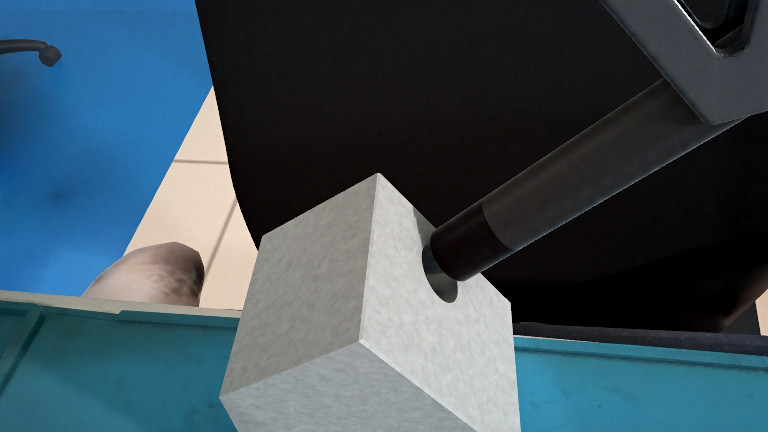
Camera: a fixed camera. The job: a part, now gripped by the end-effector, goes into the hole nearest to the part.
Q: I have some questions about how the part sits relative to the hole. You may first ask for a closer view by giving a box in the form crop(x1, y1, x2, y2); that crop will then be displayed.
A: crop(400, 110, 660, 370)
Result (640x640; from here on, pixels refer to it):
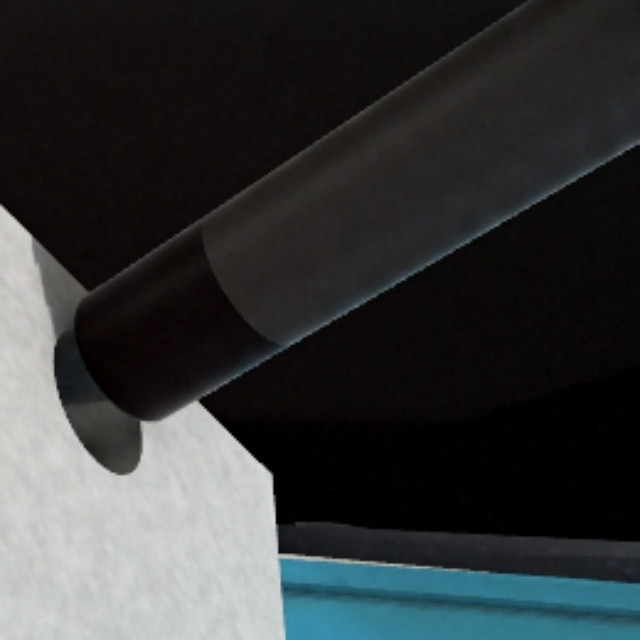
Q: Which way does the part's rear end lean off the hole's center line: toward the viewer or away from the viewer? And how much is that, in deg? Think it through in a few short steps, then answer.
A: If it were straight, the part would be seen about 65° from end-on
It's seen about 62° from end-on
Its rear end leans 65 - 62 = 3° toward the viewer, so its leading end points away from the viewer
So: 3° toward
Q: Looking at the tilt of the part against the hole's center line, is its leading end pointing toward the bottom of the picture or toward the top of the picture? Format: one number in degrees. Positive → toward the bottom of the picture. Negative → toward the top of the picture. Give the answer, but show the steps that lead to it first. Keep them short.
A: Leading end at [118, 361]
50 mm back along its center line: [499, 123]
If it were straight, that would be at [536, 175]
The difference has a component of 62.0 px toward the top of the picture
At about 10.15 px/mm, that's 62.0 / 10.15 = 6.1 mm
Its rear end leans asin(6.1 / 50) = 7° that way, so its leading end points toward the bottom of the picture
So: +7
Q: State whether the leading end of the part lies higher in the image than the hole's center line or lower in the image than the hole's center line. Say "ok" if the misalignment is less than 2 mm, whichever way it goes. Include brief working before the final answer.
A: Leading end at [118, 361], hole at [98, 401]
Gap along the axis ≈ 2.8 mm
Pushed straight in, it lands at [98, 370]
Its miss has a component of 28.8 px toward the top of the picture
Scale that way ≈ 8.84 px/mm
Offset = 28.8 / 8.84 = 3.3 mm
So: higher
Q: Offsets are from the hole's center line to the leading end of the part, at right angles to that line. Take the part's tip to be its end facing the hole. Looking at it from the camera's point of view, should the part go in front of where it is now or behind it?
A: front
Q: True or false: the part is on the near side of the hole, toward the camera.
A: False
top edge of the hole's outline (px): [67, 329]
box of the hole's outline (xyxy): [53, 329, 142, 474]
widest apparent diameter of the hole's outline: 157 px
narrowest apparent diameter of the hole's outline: 69 px
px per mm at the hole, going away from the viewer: 3.9
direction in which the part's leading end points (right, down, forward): [-0.70, 0.50, 0.51]
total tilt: 8°
